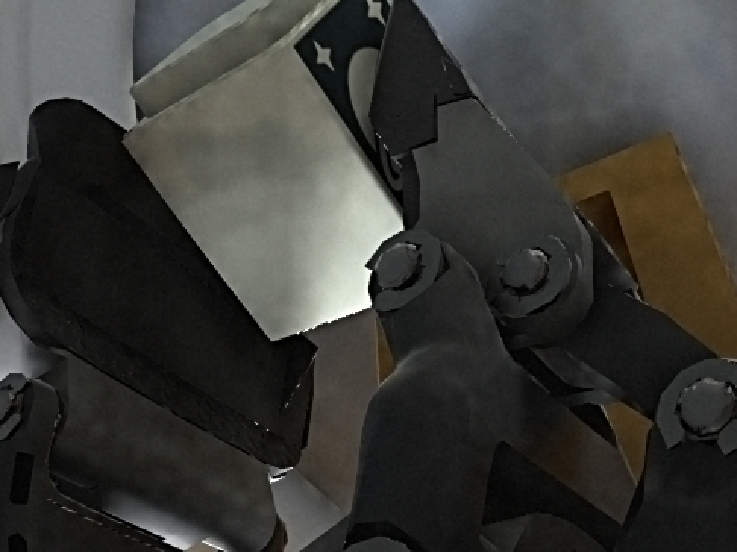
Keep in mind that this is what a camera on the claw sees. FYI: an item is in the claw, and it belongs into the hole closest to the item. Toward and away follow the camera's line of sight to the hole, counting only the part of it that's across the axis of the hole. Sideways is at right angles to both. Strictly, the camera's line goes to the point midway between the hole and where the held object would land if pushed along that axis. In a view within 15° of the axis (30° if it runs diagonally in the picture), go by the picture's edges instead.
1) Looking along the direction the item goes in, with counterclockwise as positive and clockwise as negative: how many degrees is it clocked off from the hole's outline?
-12°
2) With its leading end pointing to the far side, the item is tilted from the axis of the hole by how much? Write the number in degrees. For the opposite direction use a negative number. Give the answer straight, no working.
-19
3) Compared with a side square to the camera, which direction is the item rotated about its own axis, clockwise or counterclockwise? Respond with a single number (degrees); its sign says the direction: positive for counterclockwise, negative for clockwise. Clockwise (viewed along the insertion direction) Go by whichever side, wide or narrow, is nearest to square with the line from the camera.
-34
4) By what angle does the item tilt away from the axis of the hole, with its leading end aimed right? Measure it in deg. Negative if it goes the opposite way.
1
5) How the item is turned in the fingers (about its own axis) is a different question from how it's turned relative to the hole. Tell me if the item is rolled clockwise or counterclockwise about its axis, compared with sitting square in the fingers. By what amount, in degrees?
10° clockwise
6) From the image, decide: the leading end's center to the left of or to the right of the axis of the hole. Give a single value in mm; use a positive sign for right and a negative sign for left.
-16.0
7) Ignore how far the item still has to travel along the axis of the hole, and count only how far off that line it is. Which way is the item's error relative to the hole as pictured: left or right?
Left
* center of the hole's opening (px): (536, 291)
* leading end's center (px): (386, 251)
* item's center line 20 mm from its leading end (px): (310, 143)
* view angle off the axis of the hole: 44°
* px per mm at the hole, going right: 6.1
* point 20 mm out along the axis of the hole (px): (488, 213)
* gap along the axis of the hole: 25.2 mm
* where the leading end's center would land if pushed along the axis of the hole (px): (456, 347)
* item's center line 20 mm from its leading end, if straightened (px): (319, 158)
